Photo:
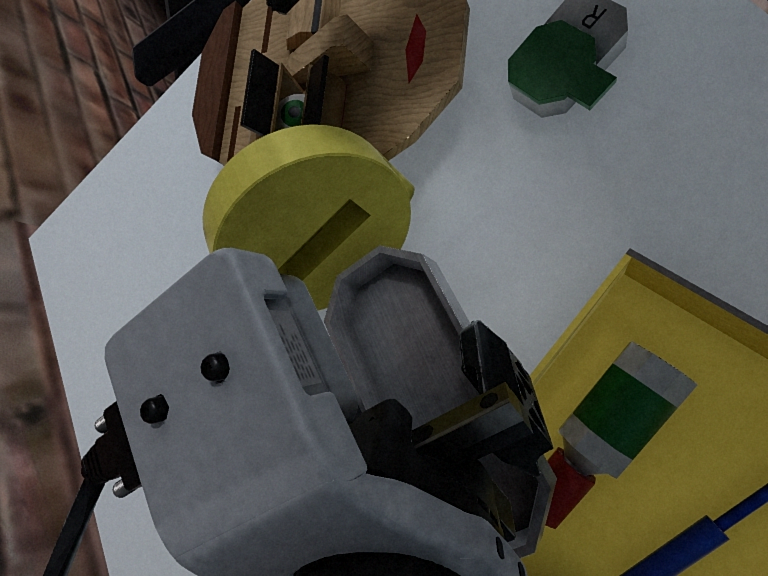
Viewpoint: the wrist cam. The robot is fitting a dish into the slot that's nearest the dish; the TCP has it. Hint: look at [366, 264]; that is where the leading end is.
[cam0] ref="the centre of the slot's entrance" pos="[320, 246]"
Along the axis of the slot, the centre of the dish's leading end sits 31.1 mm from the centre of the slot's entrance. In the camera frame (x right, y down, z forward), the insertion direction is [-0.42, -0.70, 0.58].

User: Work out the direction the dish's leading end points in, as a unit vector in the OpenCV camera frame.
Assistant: [-0.40, -0.83, 0.38]
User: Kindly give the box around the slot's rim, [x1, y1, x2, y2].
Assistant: [270, 198, 371, 288]
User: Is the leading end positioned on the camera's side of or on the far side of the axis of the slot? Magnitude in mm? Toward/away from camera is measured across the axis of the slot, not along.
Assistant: camera's side, 4 mm
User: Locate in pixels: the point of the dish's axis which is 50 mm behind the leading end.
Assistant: [407, 350]
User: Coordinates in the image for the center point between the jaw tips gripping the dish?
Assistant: [414, 360]
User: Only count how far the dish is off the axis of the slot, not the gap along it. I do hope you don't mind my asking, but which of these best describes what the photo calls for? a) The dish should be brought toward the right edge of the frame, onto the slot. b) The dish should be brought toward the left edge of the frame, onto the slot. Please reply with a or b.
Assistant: b
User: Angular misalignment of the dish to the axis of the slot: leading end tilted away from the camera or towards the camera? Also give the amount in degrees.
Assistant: towards, 12.9 degrees
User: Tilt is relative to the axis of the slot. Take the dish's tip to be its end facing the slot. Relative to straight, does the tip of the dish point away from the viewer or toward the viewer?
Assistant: toward
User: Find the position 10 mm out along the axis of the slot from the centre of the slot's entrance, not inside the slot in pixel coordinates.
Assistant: [326, 257]
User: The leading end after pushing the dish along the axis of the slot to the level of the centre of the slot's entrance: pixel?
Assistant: [344, 227]
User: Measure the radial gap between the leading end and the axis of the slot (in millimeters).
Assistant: 17 mm
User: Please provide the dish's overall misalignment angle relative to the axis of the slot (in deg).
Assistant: 13.5 degrees
